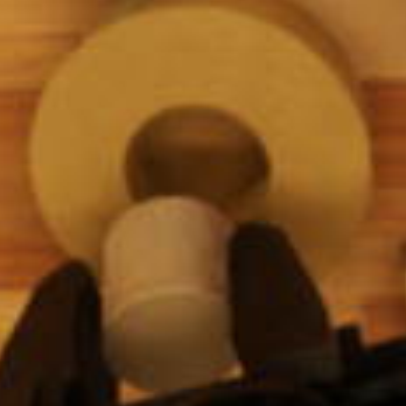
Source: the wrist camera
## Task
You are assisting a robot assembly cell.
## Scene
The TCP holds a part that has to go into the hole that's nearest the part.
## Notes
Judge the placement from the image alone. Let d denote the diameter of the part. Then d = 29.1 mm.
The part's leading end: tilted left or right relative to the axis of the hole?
left

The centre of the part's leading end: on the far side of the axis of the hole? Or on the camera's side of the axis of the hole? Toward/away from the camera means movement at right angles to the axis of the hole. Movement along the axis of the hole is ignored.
far side

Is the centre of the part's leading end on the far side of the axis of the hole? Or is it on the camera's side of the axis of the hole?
far side

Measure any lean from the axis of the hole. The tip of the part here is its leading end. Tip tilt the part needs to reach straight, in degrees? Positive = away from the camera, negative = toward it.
+8°

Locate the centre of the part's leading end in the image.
[171, 246]

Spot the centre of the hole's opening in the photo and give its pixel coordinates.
[196, 173]

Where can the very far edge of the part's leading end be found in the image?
[155, 293]

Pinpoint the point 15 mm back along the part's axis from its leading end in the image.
[173, 294]

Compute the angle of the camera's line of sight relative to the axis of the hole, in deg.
27

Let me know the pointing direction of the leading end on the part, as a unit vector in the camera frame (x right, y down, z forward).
[-0.06, -0.52, 0.85]

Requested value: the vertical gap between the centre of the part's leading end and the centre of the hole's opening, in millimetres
8.4

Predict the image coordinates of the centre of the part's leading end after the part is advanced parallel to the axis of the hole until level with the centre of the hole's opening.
[177, 228]
